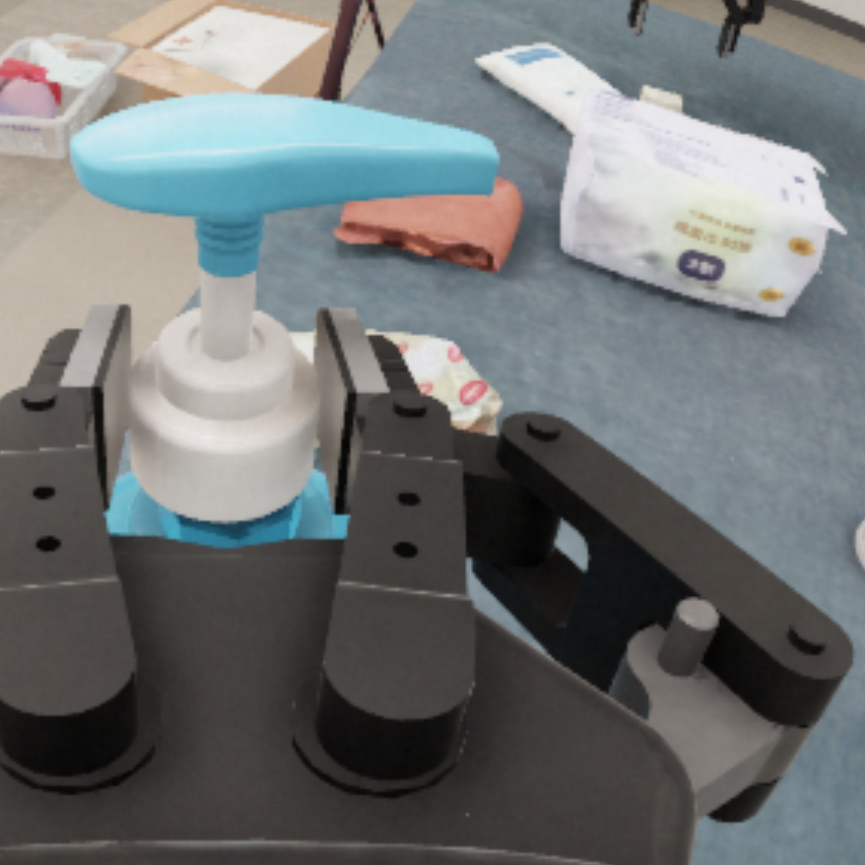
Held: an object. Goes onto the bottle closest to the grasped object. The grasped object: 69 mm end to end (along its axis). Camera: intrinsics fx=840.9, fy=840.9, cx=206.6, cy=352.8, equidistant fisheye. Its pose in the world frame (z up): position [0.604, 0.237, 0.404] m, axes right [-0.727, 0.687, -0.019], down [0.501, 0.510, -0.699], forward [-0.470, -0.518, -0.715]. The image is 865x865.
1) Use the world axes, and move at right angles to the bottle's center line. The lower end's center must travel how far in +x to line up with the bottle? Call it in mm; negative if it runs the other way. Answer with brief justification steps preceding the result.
Move right ≈ 1.8 mm, along [-0.72, 0.70, 0.00]
Move away from the camera ≈ -0.6 mm, along [-0.70, -0.72, 0.00]
x: 1.8 × -0.72 + -0.6 × -0.7 = -0.9 mm
=> -0.9
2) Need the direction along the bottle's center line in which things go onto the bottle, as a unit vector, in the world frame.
[0.00, 0.00, -1.00]
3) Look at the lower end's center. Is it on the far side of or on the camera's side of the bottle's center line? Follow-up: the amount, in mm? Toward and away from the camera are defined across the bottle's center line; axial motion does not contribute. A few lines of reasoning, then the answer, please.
Lower end at x=222, y=452, bottle at x=231, y=476
Gap along the axis ≈ 6.9 mm
Pushed straight on, it lands at x=222, y=473
Its miss has a component of 2.4 px away from the camera
Scale that way ≈ 4.04 px/mm
Offset = 2.4 / 4.04 = 0.6 mm
=> Far side, 0.6 mm
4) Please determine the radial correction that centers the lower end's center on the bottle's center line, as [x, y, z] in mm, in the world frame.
[-0.9, 1.7, 0.0]
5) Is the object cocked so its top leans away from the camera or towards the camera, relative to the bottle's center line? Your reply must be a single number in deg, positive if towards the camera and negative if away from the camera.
-8
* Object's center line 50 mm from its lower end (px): x=229, y=224
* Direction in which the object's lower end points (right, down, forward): [-0.01, 0.79, 0.61]
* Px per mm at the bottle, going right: 5.0
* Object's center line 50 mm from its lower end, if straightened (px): x=220, y=248
